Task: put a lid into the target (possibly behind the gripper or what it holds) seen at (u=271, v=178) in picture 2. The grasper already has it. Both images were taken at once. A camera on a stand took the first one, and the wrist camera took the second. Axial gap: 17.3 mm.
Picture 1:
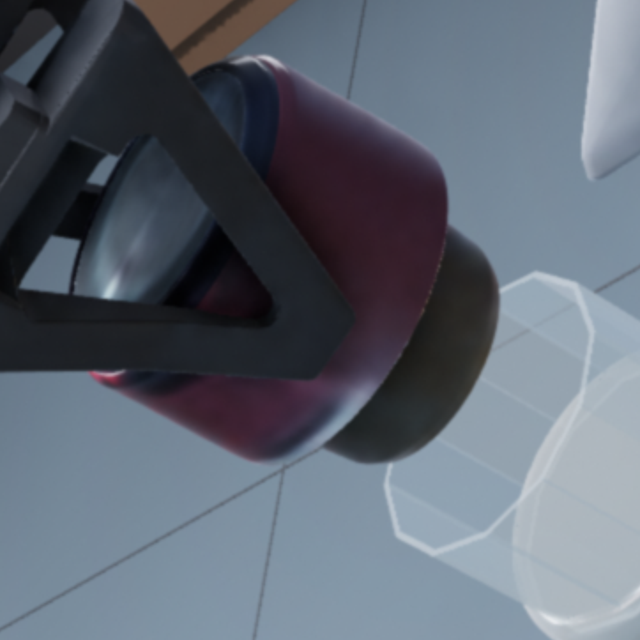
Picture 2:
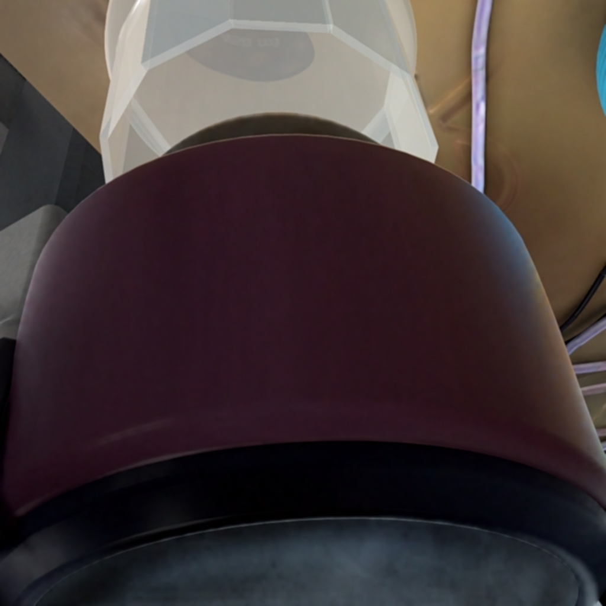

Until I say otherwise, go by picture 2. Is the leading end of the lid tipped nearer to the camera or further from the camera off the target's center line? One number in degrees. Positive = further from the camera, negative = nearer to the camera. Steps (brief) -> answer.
If it were straight, the lid would be seen about 41° from end-on
It's seen about 42° from end-on
Its tail end leans 42 - 41 = 1° further from the camera, so its leading end points nearer to the camera
Final answer: -1
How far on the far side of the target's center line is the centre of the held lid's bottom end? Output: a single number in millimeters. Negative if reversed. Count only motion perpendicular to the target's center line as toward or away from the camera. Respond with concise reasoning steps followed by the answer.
Picture 2: leading end at [277, 227], target at [271, 178]
Picture 1: leading end at [426, 359], target at [485, 411]
Let g be the gap along the axis, d the offset away from picture 2's camera, and s the offset to the right in picture 2
s ≈ 0.4 mm
In picture 2 it looks 8.1 mm out along the axis: 0.61 g + 0.79 d = 8.1
In picture 1 it looks 15.0 mm out along the axis: 0.86 g - 0.1 d - 0.5 s = 15.0
Solving: g = 17.3 mm, d = -3.1 mm
Final answer: -3.1
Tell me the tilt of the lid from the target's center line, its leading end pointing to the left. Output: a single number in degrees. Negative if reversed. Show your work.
Leading end at [277, 227]
50 mm back along its center line: [296, 506]
If it were straight, that would be at [299, 504]
The difference has a component of 3.7 px to the left
At about 8.37 px/mm, that's 3.7 / 8.37 = 0.4 mm
Its tail end leans asin(0.4 / 50) = 0° that way
Final answer: 0
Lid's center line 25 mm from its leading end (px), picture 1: [325, 302]
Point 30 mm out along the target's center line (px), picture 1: [368, 344]
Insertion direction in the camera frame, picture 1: [0.79, 0.43, 0.44]
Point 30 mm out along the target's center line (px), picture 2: [280, 295]
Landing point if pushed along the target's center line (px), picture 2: [272, 164]
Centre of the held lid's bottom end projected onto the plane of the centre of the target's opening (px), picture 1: [493, 397]
